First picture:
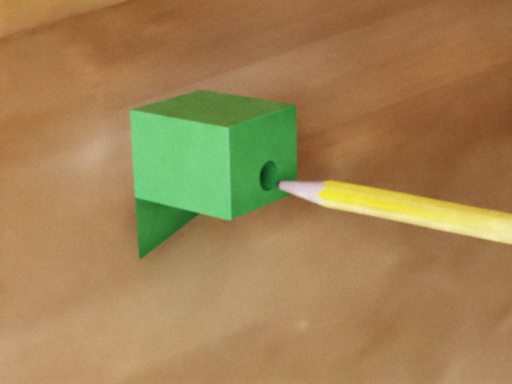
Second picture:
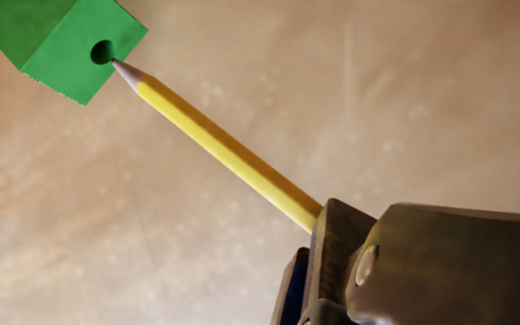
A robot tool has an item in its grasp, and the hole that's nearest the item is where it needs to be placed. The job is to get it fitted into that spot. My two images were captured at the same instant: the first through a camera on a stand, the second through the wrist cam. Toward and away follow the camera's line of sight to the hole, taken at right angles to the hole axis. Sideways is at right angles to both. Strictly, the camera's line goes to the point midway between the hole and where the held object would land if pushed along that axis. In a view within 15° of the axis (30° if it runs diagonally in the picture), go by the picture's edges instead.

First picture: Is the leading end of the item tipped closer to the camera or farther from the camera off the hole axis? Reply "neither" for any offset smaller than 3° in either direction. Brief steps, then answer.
Leading end at (276, 184)
50 mm back along its center line: (438, 216)
If it were straight, that would be at (432, 217)
The difference has a component of 6.3 px farther from the camera
At about 1.82 px/mm, that's 6.3 / 1.82 = 3.5 mm
Its rear end leans asin(3.5 / 50) = 4° that way, so its leading end points closer to the camera
So: closer
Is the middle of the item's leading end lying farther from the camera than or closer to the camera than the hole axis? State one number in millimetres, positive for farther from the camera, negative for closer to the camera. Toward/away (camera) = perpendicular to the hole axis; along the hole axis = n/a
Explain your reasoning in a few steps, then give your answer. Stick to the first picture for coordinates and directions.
The first picture: leading end at (276, 184), hole at (268, 175)
The second picture: leading end at (112, 60), hole at (103, 52)
Let g be the gap along the axis, d the offset away from the first picture's camera, and s the offset downward in the first picture
s ≈ 1.9 mm
In the first picture it looks 2.7 mm out along the axis: 0.81 g + 0.59 d = 2.7
In the second picture it looks -0.3 mm across the axis (down is positive): -0.96 d + 0.26 s = -0.3
Solving: g = 2.7 mm, d = 0.8 mm
So: 0.8
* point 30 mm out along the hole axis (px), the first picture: (357, 194)
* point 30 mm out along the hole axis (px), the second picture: (162, 109)
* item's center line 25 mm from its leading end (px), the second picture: (166, 102)
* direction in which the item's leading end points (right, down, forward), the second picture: [-0.71, -0.55, 0.44]
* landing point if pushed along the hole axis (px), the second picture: (107, 55)
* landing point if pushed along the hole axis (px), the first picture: (269, 182)
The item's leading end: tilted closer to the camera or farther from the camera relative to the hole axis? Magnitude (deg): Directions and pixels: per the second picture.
0°
